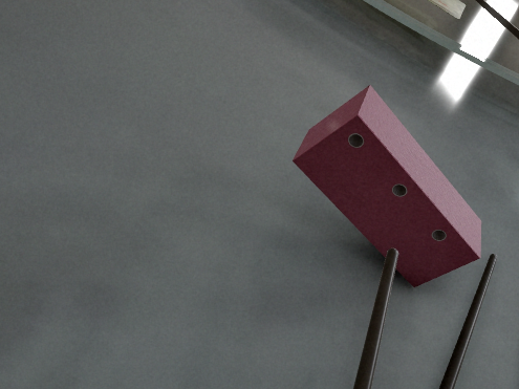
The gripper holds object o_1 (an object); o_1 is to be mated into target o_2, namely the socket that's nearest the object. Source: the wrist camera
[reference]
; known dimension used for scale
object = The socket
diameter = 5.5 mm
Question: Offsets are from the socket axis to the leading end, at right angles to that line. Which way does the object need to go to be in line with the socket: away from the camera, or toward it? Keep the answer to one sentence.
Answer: It needs to go toward the camera.
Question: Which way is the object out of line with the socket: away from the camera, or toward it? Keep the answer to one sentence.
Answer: It is out of line away from the camera.
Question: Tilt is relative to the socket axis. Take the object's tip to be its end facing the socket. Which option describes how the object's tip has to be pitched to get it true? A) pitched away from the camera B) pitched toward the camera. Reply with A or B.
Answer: A
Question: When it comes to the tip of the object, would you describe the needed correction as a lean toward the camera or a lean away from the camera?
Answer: Away
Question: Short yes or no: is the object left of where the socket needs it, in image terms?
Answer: No
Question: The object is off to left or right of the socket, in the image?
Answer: Right
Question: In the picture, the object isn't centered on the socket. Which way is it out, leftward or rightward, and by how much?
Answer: Rightward, 2.7 mm
